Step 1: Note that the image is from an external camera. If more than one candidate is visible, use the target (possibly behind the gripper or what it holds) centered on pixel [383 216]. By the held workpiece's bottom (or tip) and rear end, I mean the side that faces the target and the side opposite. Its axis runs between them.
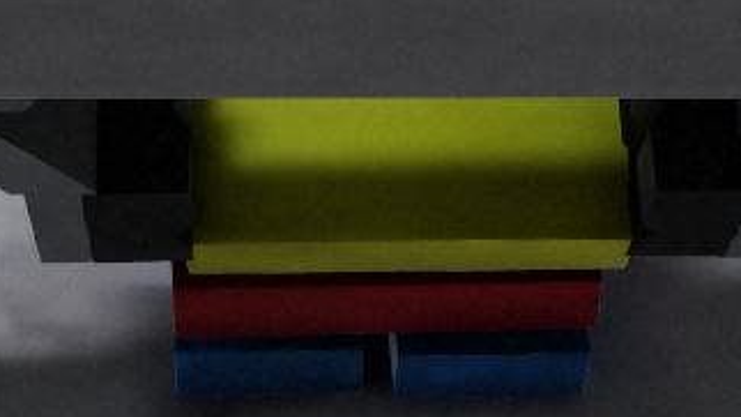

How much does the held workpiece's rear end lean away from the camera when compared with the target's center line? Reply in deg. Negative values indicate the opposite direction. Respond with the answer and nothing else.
-18.9
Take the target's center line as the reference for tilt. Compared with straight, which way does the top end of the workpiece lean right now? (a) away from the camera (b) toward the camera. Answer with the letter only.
b
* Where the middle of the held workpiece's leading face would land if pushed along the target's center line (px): (400,220)
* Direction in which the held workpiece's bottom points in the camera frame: [-0.07, 0.36, 0.93]
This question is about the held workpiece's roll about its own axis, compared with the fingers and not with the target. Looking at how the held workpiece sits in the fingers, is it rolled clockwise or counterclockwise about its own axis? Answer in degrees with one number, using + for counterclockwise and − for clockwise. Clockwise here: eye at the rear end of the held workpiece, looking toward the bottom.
0.2
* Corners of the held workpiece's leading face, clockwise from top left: (185,100), (608,98), (626,269), (187,275)
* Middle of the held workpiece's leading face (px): (403,184)
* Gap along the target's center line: 5 mm
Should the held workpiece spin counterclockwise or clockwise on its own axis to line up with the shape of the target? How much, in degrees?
Counterclockwise, 0.8°
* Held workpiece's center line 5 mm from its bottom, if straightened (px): (407,146)
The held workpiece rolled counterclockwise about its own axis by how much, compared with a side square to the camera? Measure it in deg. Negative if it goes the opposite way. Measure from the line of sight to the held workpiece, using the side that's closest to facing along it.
11.4
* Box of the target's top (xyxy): [167, 147, 608, 290]
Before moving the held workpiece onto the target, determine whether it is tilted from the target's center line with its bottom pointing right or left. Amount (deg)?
Left, 2.1°
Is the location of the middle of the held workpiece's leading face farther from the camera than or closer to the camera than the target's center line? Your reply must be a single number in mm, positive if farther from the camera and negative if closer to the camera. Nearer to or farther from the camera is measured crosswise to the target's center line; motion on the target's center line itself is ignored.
0
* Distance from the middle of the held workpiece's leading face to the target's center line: 2 mm
